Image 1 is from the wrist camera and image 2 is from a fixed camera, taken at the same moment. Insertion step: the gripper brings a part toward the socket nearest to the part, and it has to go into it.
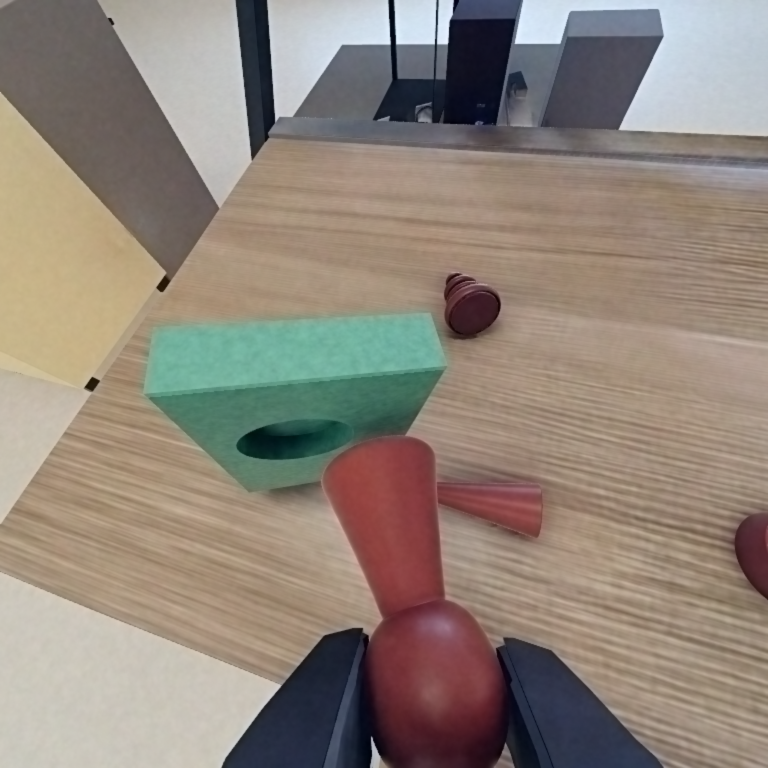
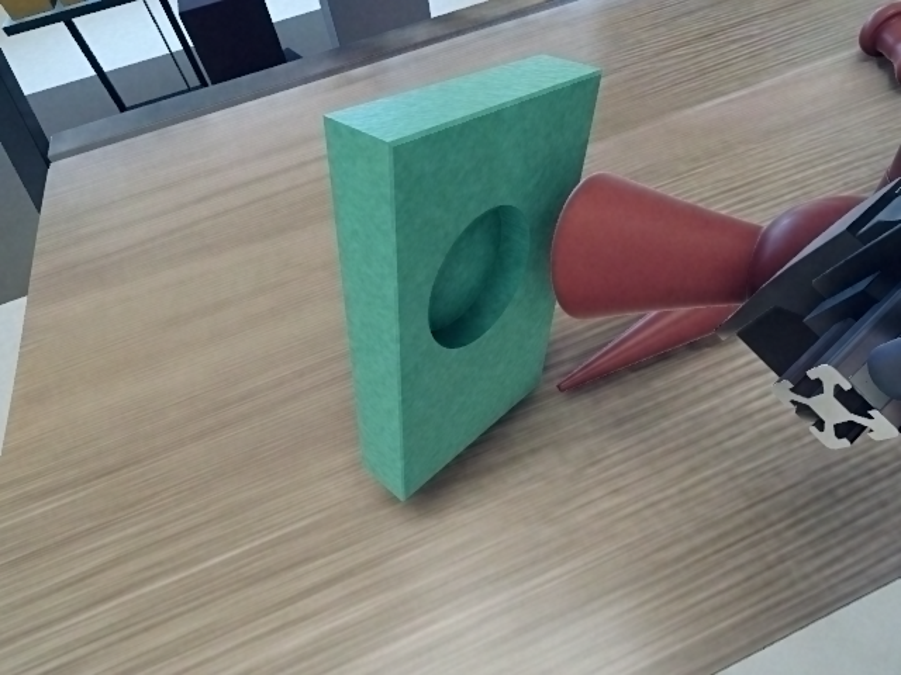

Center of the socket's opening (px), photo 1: (298, 441)
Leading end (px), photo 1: (378, 466)
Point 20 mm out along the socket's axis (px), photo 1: (302, 500)
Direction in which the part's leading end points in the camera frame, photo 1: [-0.24, -0.71, 0.66]
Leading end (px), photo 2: (587, 247)
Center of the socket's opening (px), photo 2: (482, 280)
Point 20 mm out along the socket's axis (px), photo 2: (546, 314)
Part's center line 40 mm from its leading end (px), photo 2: (750, 270)
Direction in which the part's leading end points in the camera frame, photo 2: [-0.73, -0.23, 0.65]
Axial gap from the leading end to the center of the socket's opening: 14.3 mm
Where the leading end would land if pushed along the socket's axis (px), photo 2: (543, 227)
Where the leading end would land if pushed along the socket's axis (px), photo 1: (371, 427)

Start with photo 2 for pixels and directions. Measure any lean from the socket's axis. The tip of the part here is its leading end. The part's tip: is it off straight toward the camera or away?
Away, by 9°.

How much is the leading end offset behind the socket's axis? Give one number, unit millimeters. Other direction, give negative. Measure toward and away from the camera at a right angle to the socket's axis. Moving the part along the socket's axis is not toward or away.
17.7

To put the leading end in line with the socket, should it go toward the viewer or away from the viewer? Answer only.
Toward

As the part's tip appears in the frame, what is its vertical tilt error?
Tip tilted down

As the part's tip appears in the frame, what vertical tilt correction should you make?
Tip tilted up

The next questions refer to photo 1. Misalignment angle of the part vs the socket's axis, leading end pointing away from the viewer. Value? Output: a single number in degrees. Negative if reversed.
16

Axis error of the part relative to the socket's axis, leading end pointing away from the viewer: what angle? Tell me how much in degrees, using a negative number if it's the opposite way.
16
